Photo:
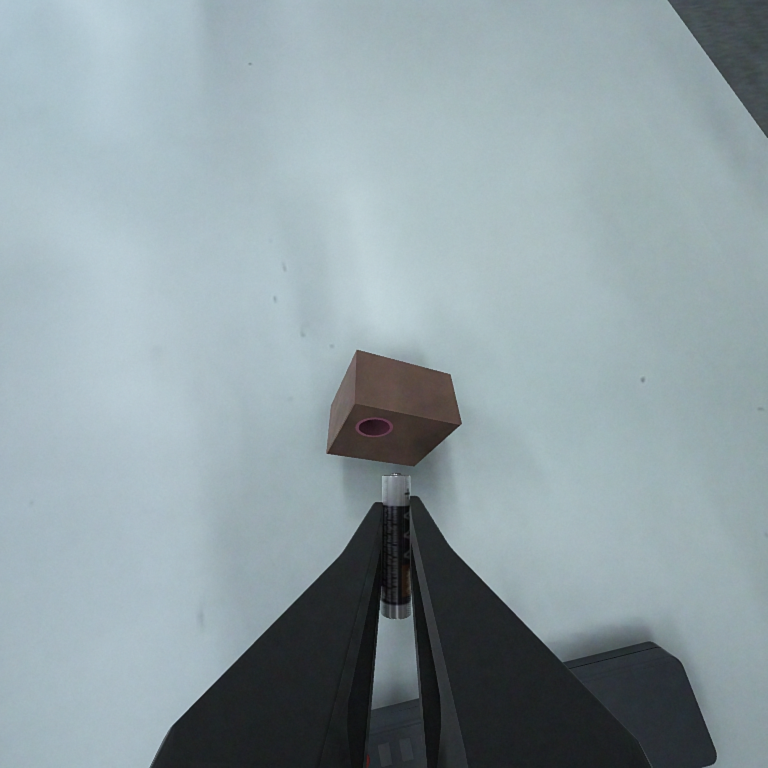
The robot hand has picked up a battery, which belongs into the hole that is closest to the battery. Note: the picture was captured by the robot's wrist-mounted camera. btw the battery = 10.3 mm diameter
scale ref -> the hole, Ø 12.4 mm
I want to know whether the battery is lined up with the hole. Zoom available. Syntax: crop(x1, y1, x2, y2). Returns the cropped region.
crop(290, 360, 530, 600)
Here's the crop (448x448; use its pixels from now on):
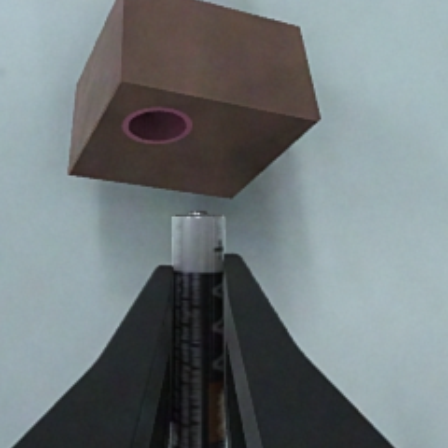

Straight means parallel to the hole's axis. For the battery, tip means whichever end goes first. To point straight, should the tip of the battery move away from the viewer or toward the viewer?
away

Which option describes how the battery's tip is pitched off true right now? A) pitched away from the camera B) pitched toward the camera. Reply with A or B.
B

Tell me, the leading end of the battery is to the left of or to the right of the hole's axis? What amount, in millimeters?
7.8 mm right

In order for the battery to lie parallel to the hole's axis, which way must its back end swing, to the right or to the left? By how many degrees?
3° right

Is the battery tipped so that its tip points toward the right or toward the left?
Its tip points toward the right.
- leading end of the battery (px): (198, 211)
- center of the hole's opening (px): (157, 126)
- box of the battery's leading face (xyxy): [172, 210, 224, 211]
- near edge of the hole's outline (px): (156, 110)
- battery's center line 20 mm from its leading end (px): (198, 323)
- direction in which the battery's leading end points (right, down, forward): [0.01, -0.96, 0.27]
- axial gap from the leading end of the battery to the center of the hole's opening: 18.1 mm
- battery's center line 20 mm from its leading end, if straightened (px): (205, 322)
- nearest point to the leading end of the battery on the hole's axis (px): (158, 207)
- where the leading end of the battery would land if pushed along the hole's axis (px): (193, 131)
